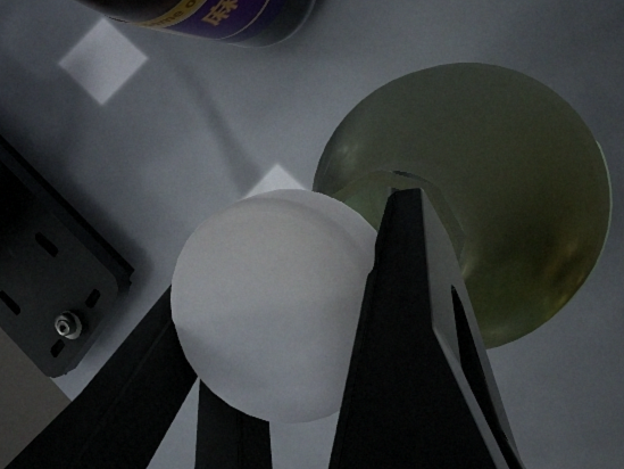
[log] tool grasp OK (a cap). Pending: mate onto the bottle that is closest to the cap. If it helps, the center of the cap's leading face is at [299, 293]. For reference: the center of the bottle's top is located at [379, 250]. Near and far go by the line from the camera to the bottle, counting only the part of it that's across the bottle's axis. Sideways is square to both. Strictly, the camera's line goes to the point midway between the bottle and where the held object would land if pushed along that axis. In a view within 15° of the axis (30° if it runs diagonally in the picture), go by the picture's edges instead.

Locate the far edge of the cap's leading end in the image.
[220, 339]
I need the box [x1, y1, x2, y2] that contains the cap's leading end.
[205, 187, 404, 394]
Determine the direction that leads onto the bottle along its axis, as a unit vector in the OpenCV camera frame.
[0.39, -0.15, 0.91]
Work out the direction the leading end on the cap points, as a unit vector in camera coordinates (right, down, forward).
[0.38, -0.21, 0.90]
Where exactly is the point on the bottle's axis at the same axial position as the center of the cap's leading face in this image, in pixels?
[342, 271]
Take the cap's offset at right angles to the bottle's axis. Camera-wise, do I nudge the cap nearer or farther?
nearer
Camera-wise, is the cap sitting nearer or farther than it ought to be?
farther
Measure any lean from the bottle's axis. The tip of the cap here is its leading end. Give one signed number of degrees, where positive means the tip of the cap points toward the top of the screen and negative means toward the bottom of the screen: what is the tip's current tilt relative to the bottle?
3.3
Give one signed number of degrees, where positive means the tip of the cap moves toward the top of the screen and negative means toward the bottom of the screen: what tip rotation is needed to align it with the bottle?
-3.3
